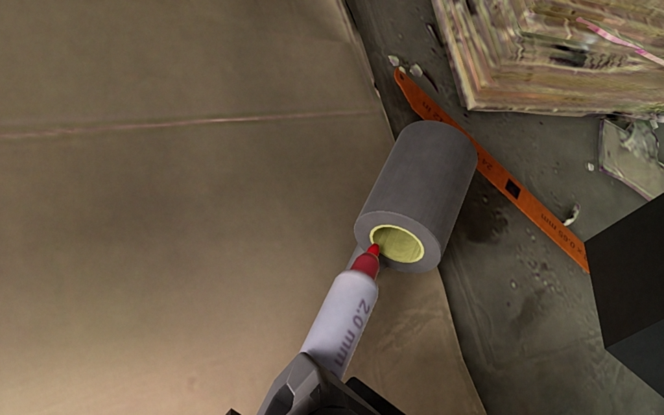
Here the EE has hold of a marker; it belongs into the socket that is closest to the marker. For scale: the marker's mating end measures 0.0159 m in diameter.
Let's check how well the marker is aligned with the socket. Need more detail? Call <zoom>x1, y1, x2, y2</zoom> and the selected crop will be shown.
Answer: <zoom>290, 170, 530, 410</zoom>
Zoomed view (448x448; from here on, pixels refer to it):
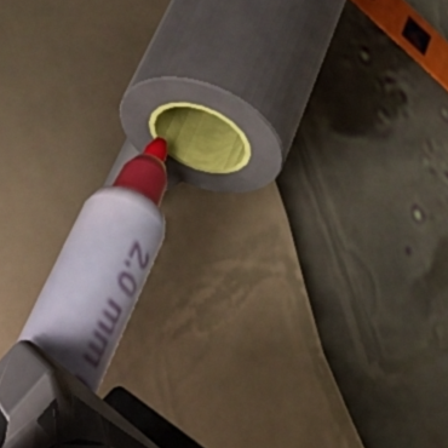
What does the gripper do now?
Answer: Move the marker 0.0065 m right and 0.0032 m toward the camera. Then guide it straight in.
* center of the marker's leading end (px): (161, 139)
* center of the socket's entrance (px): (199, 138)
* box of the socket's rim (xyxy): [154, 106, 244, 169]
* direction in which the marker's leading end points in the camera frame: [0.39, -0.73, 0.56]
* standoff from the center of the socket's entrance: 0.0016 m
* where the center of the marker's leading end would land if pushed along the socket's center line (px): (164, 133)
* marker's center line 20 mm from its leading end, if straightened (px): (124, 221)
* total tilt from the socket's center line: 1.3°
